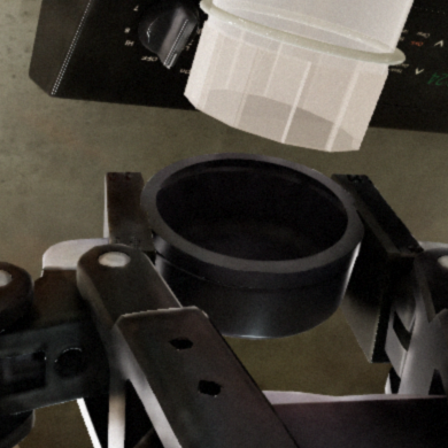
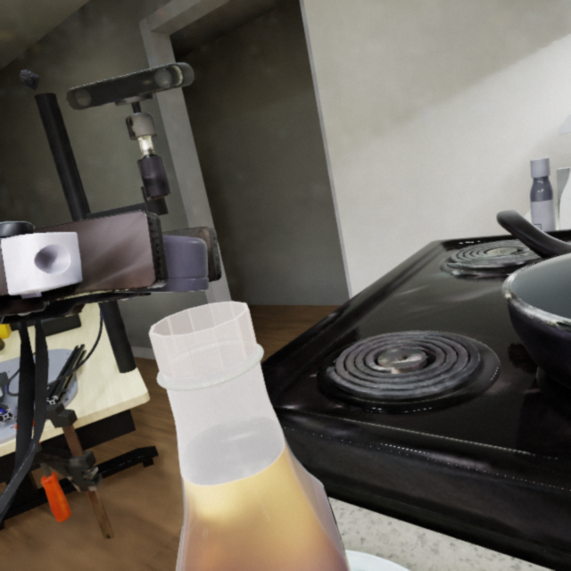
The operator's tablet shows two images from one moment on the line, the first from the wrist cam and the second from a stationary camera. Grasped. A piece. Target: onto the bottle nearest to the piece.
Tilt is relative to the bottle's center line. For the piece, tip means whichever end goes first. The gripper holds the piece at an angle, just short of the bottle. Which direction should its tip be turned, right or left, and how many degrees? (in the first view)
Right, 9 degrees
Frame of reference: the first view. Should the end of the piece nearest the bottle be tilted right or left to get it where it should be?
right
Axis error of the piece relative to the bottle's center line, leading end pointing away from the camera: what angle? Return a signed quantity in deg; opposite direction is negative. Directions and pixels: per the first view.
-14
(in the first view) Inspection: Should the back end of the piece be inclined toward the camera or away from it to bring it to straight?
The back end should be inclined 14° toward the camera.
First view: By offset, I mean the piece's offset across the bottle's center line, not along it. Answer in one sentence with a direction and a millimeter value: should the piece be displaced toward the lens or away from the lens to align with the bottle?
It should be displaced 15 mm away from the lens.
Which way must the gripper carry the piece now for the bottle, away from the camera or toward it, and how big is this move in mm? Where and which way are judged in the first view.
Away from the camera, 15 mm.
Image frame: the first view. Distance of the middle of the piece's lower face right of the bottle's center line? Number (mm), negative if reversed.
1
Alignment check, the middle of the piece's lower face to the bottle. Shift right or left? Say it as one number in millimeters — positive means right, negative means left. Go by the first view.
-1
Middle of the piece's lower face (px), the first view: x=250, y=204
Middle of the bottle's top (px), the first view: x=272, y=116
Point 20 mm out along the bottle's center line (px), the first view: x=241, y=208
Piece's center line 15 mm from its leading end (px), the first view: x=241, y=268
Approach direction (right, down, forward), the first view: [0.23, -0.89, -0.40]
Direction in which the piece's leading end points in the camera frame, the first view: [0.01, -0.82, -0.57]
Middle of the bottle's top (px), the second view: x=199, y=317
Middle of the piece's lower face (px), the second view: x=148, y=288
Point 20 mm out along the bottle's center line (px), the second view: x=185, y=262
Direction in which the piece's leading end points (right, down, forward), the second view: [-0.02, 1.00, 0.05]
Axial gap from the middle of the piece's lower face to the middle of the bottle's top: 14 mm
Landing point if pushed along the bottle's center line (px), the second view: x=159, y=325
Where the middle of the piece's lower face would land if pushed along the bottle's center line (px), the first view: x=274, y=136
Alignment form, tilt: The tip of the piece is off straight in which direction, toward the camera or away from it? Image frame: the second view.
The tip is off straight by 6° toward the camera.
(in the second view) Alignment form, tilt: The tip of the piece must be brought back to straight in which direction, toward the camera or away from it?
The tip must be brought back 6° away from the camera.
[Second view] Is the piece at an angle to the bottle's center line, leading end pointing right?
No
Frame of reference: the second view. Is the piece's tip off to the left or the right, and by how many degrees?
The left, 15°
